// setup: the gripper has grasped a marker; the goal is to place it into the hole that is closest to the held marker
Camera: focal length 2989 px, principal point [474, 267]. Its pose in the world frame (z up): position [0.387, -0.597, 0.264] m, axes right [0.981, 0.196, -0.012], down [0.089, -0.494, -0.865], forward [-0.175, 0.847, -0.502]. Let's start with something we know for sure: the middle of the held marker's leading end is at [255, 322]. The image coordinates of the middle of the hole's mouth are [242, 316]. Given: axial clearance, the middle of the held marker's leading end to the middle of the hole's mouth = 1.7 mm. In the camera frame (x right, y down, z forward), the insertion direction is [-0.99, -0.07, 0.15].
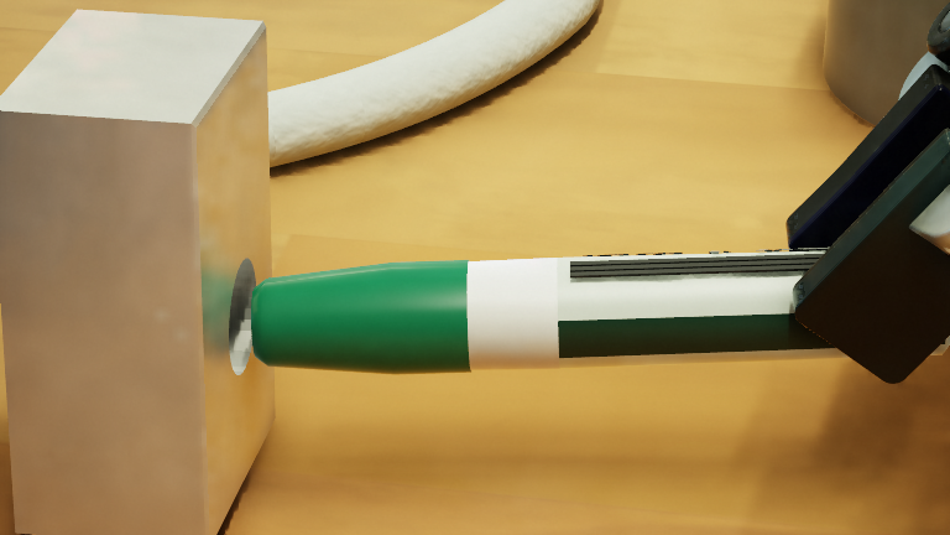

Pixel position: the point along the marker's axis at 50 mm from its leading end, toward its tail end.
[571, 315]
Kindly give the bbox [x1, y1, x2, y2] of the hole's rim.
[228, 258, 256, 374]
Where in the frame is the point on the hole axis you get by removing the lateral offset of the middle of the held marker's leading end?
[253, 317]
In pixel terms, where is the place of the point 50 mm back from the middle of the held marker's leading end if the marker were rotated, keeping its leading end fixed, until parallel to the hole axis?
[568, 346]
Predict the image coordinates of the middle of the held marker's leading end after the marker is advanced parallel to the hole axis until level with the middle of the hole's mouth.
[244, 321]
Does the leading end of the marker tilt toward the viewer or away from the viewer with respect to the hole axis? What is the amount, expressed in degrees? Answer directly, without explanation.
toward, 6 degrees
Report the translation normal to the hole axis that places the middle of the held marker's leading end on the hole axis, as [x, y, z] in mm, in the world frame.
[0.0, -0.9, 1.5]
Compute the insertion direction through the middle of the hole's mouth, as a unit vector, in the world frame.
[-1.00, -0.03, 0.00]
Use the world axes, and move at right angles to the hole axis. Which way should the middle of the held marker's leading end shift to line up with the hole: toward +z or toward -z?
+z
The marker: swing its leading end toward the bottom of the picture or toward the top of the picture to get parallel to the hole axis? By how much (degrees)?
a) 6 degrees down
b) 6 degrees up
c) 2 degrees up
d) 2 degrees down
b
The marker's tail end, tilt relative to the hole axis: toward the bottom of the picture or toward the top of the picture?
up
